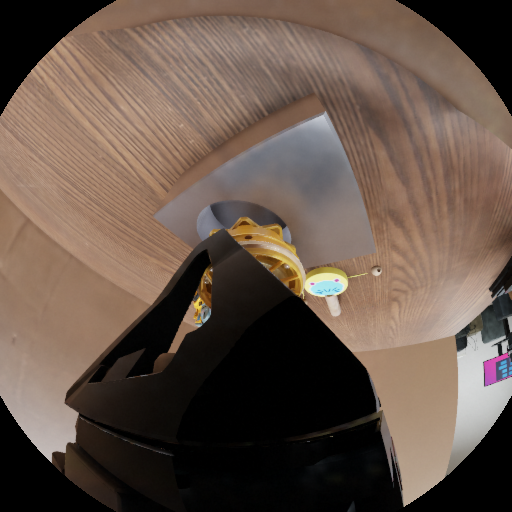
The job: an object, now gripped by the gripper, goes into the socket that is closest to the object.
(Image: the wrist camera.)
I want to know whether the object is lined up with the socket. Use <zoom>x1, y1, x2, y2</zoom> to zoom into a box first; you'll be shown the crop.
<zoom>150, 130, 370, 350</zoom>
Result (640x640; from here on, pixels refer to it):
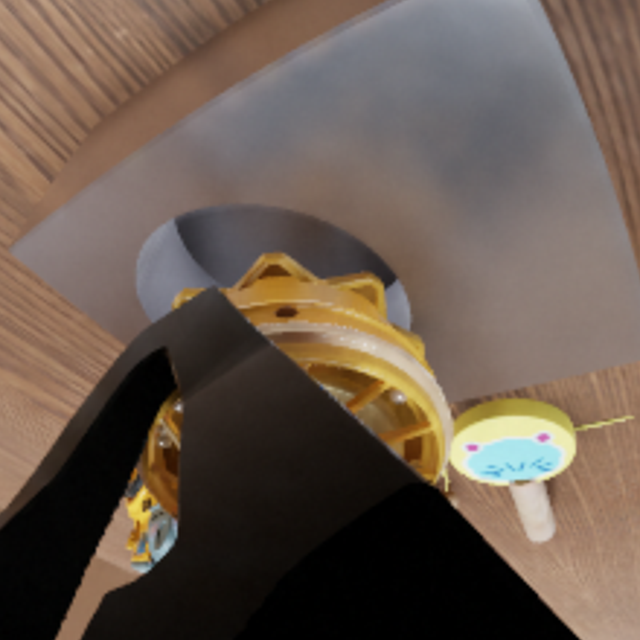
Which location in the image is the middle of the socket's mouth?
(268, 313)
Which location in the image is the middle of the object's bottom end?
(286, 370)
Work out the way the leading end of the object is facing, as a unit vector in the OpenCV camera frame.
[-0.06, -0.65, 0.75]
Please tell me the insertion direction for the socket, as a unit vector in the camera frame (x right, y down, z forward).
[0.16, -0.81, 0.56]
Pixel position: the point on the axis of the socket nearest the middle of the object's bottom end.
(258, 349)
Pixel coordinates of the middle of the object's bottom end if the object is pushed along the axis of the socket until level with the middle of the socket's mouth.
(294, 334)
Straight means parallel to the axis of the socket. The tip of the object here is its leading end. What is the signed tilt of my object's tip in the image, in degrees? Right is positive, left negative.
-9°
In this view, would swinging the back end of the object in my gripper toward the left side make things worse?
No
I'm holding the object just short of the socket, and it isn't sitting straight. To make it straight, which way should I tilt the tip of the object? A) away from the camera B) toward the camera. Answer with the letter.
B
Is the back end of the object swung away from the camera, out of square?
No
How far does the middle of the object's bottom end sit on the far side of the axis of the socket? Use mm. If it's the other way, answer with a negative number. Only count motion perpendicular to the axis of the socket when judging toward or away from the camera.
4
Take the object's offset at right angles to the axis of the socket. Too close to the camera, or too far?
Too far.
